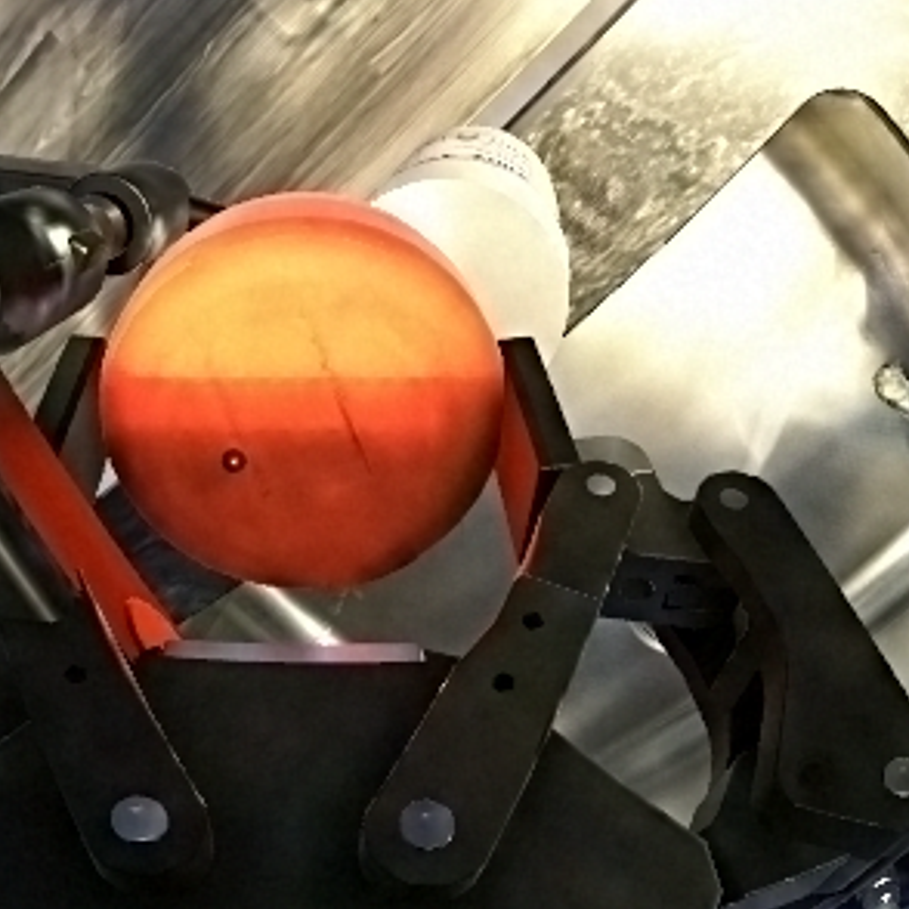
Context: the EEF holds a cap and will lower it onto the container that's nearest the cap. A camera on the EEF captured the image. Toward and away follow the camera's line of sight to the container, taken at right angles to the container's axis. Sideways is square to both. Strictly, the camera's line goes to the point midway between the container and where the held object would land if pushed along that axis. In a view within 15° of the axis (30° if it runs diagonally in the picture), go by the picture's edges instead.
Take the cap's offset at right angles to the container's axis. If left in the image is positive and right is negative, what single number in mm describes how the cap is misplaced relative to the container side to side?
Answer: +23.3 mm
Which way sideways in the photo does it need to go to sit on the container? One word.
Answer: right
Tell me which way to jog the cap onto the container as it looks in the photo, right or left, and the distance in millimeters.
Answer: Right, 23.3 millimeters
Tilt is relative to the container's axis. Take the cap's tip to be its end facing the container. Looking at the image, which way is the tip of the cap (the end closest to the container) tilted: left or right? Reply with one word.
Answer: left
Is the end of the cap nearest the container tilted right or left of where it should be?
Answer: left
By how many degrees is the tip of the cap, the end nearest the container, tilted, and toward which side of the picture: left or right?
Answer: 12° to the left
